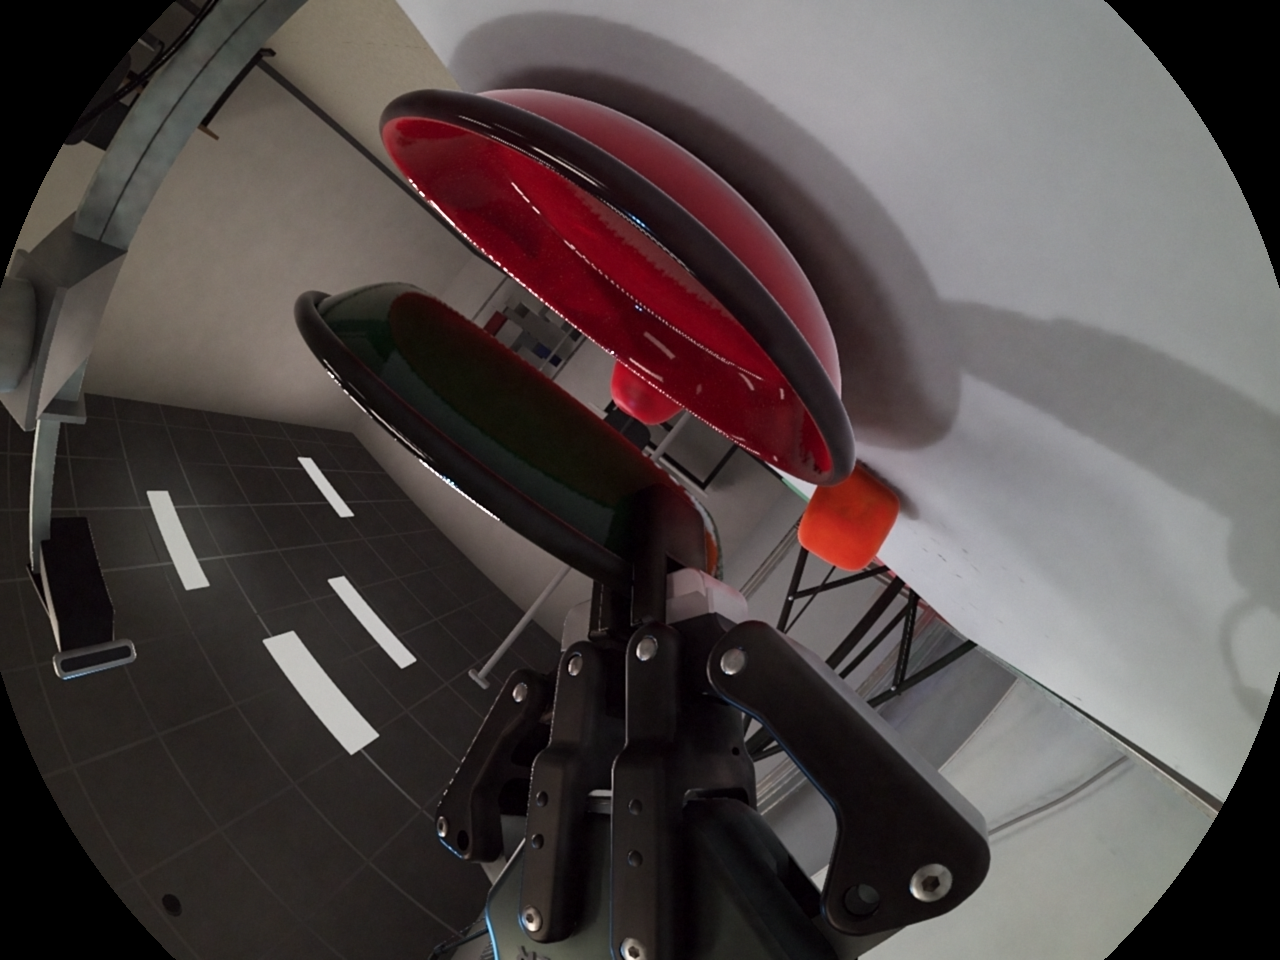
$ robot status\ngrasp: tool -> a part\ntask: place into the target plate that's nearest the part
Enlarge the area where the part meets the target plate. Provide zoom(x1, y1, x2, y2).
zoom(250, 0, 1030, 780)
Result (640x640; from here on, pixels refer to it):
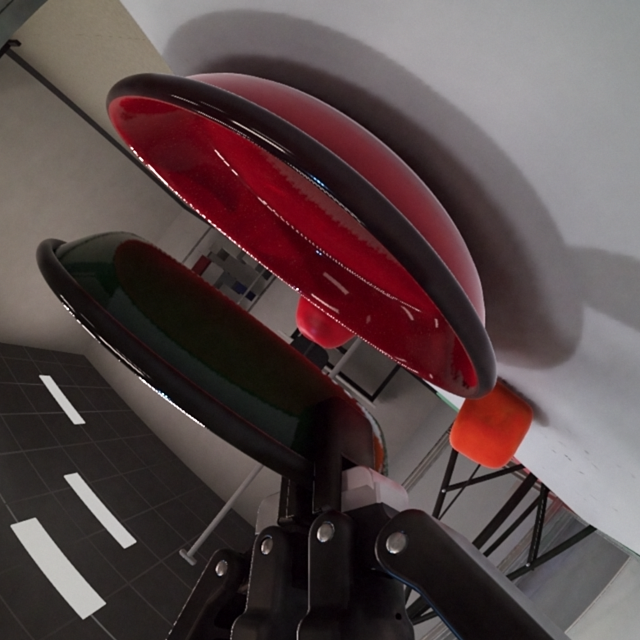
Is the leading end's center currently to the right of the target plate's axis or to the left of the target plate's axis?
Right
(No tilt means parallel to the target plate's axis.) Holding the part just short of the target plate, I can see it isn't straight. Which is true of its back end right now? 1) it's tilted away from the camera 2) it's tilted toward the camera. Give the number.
2
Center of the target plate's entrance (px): (286, 255)
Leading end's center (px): (255, 326)
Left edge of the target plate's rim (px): (129, 142)
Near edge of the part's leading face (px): (265, 323)
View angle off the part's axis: 88°
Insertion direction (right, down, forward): [0.62, -0.78, -0.09]
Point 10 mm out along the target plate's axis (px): (275, 269)
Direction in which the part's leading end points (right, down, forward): [0.61, -0.79, -0.01]
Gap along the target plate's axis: 40.4 mm
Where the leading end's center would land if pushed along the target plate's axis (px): (302, 267)
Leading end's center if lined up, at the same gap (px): (240, 314)
